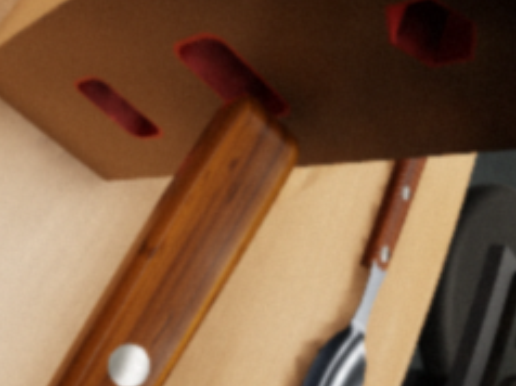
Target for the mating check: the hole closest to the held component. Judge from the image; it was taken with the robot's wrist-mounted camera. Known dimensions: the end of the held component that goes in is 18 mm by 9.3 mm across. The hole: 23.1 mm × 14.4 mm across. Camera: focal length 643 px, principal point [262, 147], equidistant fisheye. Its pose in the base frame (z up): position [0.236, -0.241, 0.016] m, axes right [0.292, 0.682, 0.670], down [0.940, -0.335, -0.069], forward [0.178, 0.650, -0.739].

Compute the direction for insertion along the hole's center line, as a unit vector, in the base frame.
[-0.57, 0.82, 0.00]
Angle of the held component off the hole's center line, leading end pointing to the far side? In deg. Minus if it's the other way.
3.5
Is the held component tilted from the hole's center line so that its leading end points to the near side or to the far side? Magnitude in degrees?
far side, 3.5°
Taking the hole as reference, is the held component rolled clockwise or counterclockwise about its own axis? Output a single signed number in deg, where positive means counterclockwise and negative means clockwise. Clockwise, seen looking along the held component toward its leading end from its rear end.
9.7
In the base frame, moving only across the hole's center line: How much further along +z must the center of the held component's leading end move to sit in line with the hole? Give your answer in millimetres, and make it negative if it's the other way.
-3.6
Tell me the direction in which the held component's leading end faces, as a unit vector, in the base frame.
[-0.48, 0.87, -0.01]
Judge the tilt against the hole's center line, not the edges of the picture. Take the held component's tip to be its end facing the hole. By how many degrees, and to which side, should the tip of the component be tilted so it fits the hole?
4.3° to the left
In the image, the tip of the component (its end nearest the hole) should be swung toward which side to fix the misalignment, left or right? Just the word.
left
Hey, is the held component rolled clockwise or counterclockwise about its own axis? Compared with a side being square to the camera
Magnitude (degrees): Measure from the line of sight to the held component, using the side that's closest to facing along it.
clockwise, 21.1°
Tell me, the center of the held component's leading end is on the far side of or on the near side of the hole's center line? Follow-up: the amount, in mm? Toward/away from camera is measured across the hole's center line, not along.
far side, 1.8 mm
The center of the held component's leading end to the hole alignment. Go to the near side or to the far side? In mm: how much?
near side, 1.8 mm
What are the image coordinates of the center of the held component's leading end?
[269, 117]
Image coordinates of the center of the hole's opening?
[232, 80]
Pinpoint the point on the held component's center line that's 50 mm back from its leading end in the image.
[136, 335]
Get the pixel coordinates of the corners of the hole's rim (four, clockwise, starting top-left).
[171, 49], [215, 33], [293, 111], [246, 119]
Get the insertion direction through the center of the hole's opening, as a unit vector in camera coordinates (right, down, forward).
[0.40, -0.81, 0.44]
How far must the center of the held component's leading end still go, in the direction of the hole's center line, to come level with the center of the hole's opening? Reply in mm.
2.5 mm
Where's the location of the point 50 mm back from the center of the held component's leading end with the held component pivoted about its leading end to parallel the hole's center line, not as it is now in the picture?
[154, 348]
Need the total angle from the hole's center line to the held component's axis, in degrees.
5.5°
